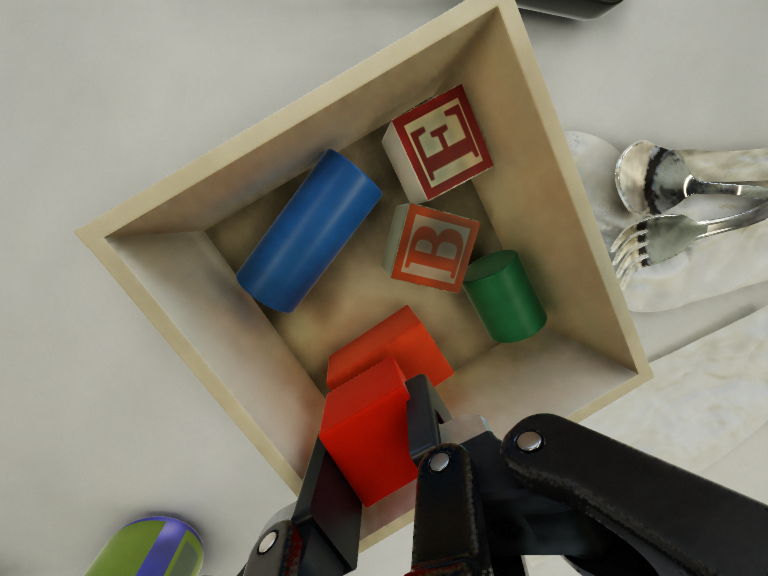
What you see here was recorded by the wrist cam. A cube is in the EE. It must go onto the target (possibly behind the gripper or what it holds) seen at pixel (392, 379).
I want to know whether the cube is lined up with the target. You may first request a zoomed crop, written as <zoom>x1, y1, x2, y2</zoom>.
<zoom>210, 200, 520, 510</zoom>
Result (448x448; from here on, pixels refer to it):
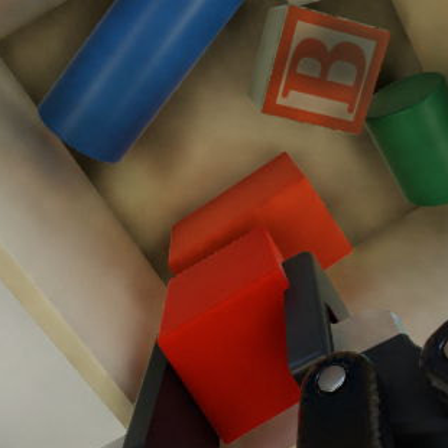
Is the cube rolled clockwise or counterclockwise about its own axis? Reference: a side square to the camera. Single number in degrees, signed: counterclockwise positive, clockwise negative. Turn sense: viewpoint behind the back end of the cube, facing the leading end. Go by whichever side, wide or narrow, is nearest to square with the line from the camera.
22
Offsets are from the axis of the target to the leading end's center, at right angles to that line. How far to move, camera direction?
4 mm toward the camera.
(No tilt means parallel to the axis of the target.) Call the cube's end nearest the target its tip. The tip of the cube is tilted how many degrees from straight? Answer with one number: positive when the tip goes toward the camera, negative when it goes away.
-6°
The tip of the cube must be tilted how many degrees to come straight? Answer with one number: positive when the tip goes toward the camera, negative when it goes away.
+6°
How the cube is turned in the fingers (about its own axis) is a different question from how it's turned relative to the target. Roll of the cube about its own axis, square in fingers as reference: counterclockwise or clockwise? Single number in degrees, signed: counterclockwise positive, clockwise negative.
-1
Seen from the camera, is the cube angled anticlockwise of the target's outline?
No
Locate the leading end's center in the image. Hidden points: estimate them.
x=242, y=294
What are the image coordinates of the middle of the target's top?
x=263, y=260
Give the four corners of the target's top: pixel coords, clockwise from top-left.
x=166, y=268, x=306, y=175, x=355, y=252, x=223, y=339
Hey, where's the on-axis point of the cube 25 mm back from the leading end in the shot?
x=250, y=349
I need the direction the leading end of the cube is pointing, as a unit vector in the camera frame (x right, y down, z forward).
[-0.09, -0.12, 0.99]
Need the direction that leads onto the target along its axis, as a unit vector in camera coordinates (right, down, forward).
[-0.13, -0.21, 0.97]
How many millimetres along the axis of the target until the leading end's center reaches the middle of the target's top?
8 mm
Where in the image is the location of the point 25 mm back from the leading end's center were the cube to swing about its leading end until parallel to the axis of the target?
x=254, y=358
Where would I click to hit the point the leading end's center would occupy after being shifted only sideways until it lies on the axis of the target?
x=268, y=275
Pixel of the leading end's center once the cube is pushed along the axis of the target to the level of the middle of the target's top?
x=239, y=278
